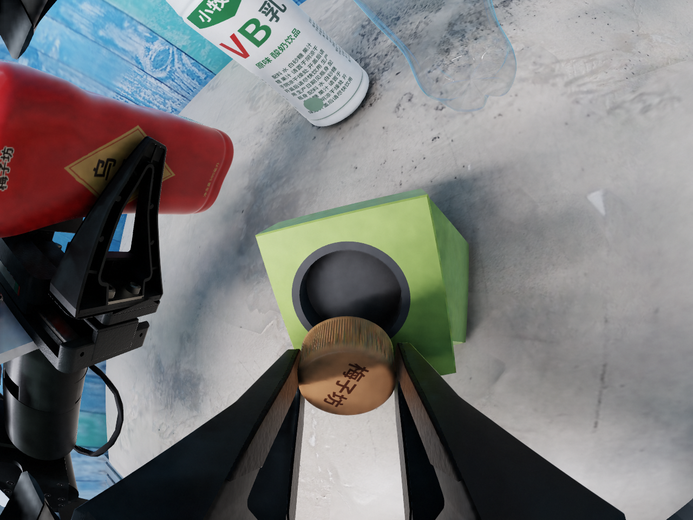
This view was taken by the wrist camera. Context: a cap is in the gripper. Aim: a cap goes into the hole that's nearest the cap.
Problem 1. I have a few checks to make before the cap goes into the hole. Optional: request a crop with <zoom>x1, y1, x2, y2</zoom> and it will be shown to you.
<zoom>190, 130, 510, 450</zoom>
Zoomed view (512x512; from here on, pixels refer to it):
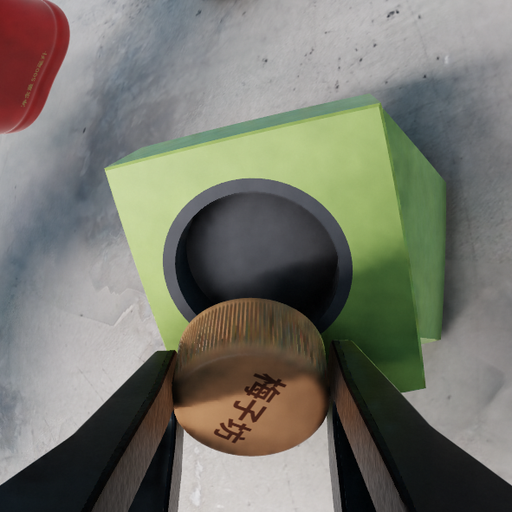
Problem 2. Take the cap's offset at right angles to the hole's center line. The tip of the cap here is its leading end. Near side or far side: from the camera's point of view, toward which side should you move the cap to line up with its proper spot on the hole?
Near side
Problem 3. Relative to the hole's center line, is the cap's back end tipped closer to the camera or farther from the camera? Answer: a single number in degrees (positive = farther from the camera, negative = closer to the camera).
4
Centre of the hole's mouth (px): [255, 272]
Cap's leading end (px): [251, 357]
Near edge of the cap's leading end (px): [269, 298]
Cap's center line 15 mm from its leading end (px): [250, 409]
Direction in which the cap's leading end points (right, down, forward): [0.02, -0.39, 0.92]
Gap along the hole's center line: 0.43 cm
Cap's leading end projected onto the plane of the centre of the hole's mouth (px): [254, 346]
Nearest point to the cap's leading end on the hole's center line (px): [252, 281]
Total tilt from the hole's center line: 9°
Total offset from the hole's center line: 1.75 cm
